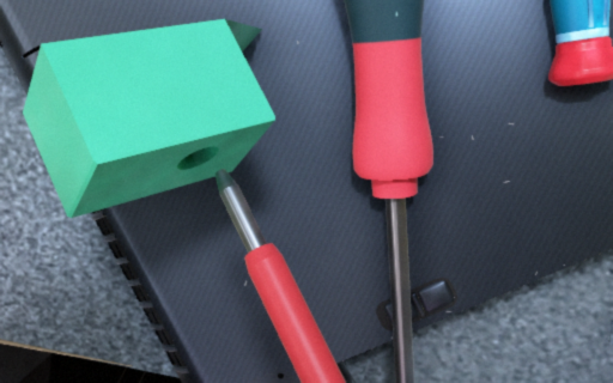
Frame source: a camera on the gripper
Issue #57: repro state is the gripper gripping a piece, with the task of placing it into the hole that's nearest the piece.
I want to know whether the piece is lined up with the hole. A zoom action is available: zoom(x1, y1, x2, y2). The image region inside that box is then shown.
zoom(120, 110, 340, 330)
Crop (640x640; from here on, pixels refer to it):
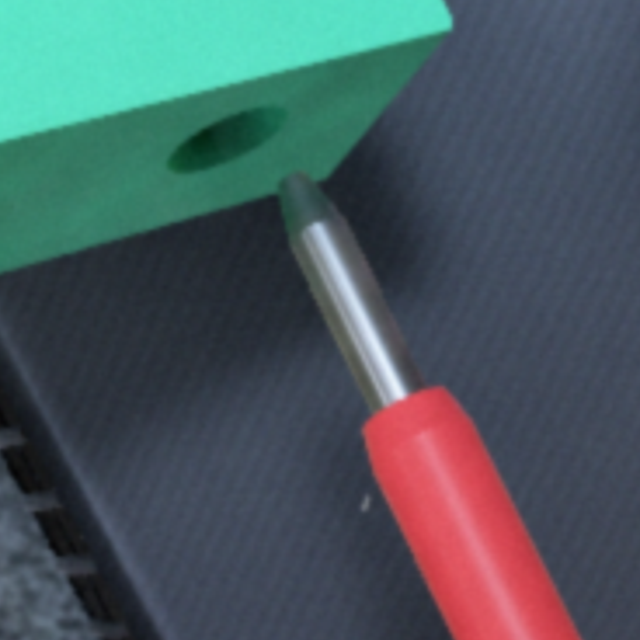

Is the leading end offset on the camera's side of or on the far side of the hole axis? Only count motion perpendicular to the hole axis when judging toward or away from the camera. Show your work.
Leading end at (291, 178), hole at (228, 140)
Gap along the axis ≈ 4.6 mm
Pushed straight in, it lands at (260, 115)
Its miss has a component of 8.3 px towards the camera
Scale that way ≈ 5.0 px/mm
Offset = 8.3 / 5.0 = 1.7 mm
Final answer: camera's side

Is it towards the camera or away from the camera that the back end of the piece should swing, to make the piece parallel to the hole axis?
away
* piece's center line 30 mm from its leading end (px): (503, 611)
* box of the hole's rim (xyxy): [166, 105, 288, 173]
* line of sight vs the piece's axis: 69 degrees
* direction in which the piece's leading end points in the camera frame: [-0.45, -0.85, 0.28]
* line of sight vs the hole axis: 72 degrees
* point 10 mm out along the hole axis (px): (294, 277)
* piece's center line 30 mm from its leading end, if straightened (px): (504, 614)
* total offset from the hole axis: 3.0 mm
